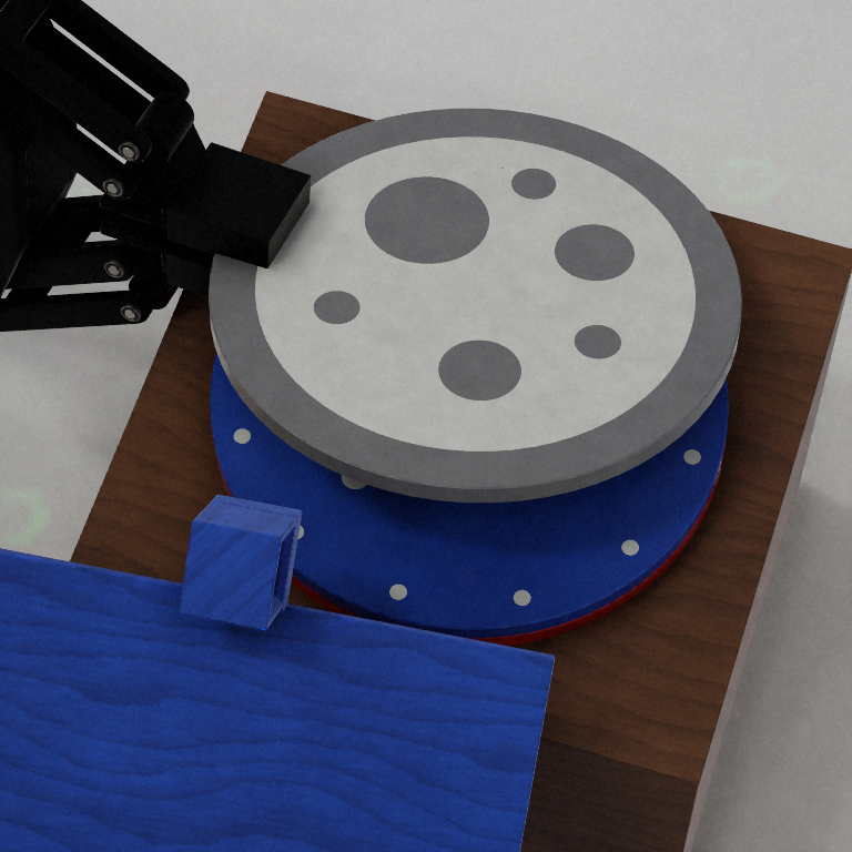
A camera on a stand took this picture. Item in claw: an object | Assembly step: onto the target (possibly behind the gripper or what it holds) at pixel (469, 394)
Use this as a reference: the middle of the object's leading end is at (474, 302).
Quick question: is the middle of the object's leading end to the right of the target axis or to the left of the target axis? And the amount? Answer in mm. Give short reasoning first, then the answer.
Leading end at (474, 302), target at (469, 394)
Gap along the axis ≈ 18.0 mm
Pushed straight on, it lands at (472, 355)
Its miss has a component of 1.3 px to the right
Scale that way ≈ 5.62 px/mm
Offset = 1.3 / 5.62 = 0.2 mm
=> Right, 0.2 mm
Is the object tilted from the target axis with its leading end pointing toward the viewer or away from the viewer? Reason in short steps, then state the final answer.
If it were straight, the object would be seen about 31° from end-on
It's seen about 44° from end-on
Its tail end leans 44 - 31 = 13° away from the viewer, so its leading end points toward the viewer
=> Toward
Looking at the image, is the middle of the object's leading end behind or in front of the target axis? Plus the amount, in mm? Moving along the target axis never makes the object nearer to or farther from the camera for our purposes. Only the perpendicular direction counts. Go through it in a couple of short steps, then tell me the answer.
Leading end at (474, 302), target at (469, 394)
Gap along the axis ≈ 18.0 mm
Pushed straight on, it lands at (472, 355)
Its miss has a component of 38.9 px away from the viewer
Scale that way ≈ 4.87 px/mm
Offset = 38.9 / 4.87 = 8.0 mm
=> Behind, 8.0 mm
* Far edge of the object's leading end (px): (483, 123)
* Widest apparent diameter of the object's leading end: 529 px
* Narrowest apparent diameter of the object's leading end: 378 px
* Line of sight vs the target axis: 30 deg
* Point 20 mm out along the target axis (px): (471, 336)
